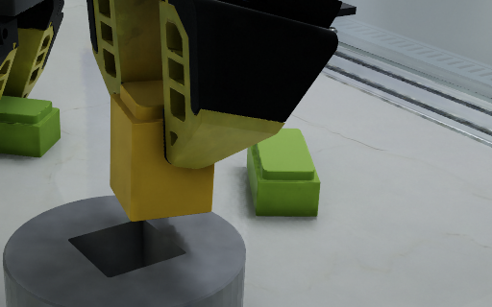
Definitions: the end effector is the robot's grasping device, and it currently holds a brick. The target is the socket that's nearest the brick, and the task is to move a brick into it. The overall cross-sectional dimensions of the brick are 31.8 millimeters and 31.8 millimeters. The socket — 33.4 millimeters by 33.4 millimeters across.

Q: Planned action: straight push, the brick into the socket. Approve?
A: No. Turn the brick 14 degrees counterclockwise, as seen from its back end. Move the brick 12.6 mm left and 9.4 mm toward the camera. Then guide it straight in.
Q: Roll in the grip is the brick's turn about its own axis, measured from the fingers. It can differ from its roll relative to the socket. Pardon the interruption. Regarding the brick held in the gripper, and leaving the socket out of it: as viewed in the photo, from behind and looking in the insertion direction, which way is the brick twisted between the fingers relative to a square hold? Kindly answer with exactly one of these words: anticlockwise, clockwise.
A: clockwise
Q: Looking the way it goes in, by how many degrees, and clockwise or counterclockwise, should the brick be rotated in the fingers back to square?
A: It should be rotated 10° counterclockwise back to square.
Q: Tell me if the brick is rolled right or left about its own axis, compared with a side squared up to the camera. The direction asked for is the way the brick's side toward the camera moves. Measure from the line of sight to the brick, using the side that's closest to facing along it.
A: Right
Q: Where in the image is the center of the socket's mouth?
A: (126, 246)
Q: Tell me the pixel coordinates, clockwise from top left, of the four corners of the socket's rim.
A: (66, 239), (142, 218), (187, 253), (108, 278)
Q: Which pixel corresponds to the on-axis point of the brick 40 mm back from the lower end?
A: (163, 100)
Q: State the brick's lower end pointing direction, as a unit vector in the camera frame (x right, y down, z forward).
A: [-0.07, 0.92, 0.39]
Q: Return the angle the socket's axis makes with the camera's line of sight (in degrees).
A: 60 degrees
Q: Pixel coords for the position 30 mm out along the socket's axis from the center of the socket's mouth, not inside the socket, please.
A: (125, 174)
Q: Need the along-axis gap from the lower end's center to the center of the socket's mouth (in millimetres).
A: 15.4 mm
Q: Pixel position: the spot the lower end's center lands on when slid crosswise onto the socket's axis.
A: (126, 210)
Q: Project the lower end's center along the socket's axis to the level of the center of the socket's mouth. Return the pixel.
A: (159, 233)
